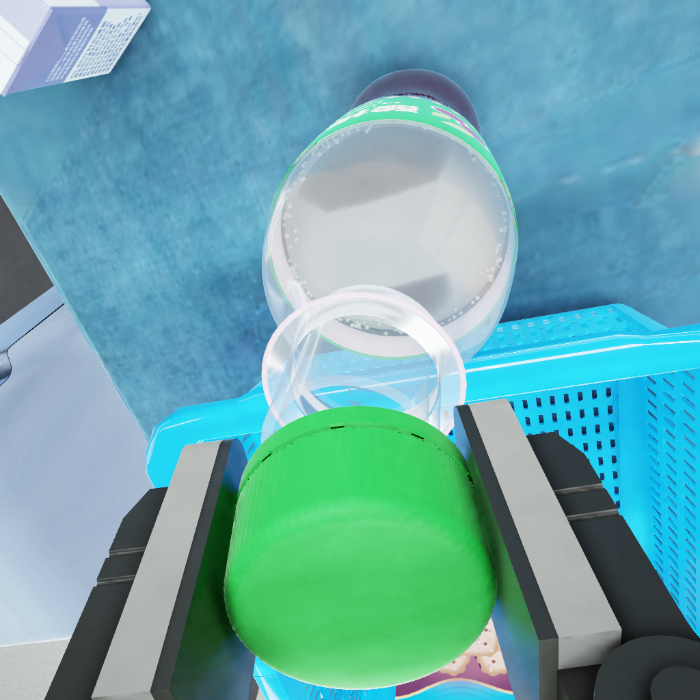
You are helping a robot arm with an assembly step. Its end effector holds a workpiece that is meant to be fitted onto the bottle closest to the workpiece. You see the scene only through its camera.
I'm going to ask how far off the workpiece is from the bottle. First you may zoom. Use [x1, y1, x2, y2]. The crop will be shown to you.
[170, 270, 550, 650]
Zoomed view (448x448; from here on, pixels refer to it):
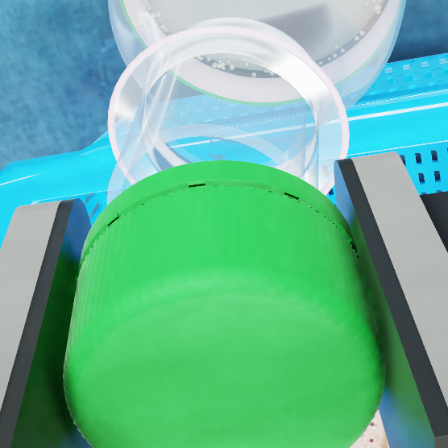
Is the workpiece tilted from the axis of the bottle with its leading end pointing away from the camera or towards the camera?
away
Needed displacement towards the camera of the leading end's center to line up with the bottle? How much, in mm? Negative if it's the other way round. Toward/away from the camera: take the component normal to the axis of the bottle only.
2.8
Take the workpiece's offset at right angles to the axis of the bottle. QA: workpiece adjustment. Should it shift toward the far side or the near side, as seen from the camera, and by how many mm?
Near side, 2.8 mm
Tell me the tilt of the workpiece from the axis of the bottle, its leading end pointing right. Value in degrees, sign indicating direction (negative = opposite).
-8
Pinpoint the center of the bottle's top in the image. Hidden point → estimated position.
x=210, y=214
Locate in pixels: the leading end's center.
x=219, y=273
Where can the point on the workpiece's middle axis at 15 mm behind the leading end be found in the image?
x=224, y=387
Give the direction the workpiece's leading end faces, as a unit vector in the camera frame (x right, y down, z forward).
[-0.02, -0.49, 0.87]
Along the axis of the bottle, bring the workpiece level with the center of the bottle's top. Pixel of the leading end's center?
x=225, y=235
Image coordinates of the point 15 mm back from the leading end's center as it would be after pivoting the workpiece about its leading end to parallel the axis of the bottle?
x=200, y=386
